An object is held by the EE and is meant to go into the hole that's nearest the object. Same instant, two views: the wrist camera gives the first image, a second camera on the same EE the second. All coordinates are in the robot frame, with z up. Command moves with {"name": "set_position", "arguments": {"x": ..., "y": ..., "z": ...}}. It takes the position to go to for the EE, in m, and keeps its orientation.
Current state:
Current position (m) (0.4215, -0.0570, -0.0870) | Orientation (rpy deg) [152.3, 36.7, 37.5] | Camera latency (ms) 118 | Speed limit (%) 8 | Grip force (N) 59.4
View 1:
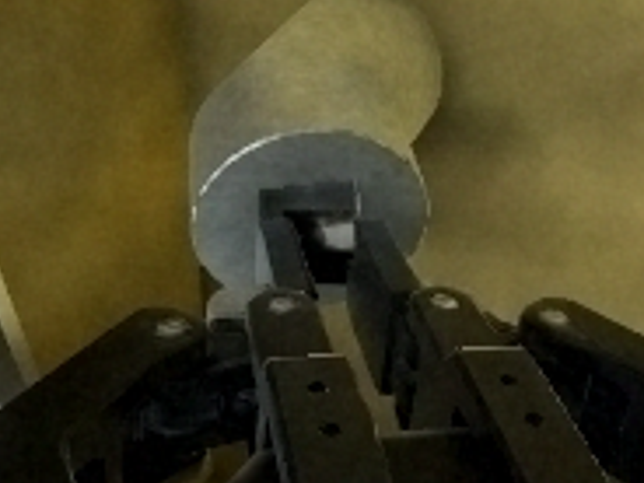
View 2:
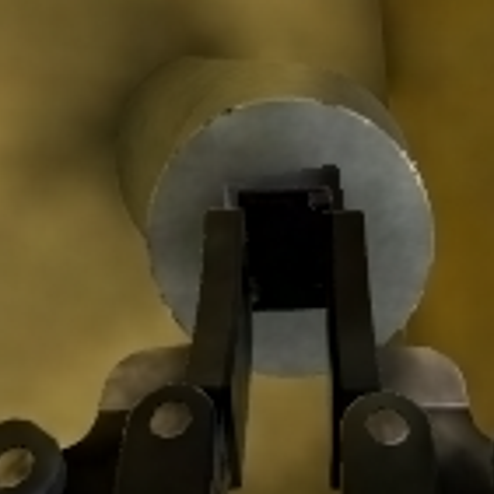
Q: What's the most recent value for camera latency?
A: 118 ms
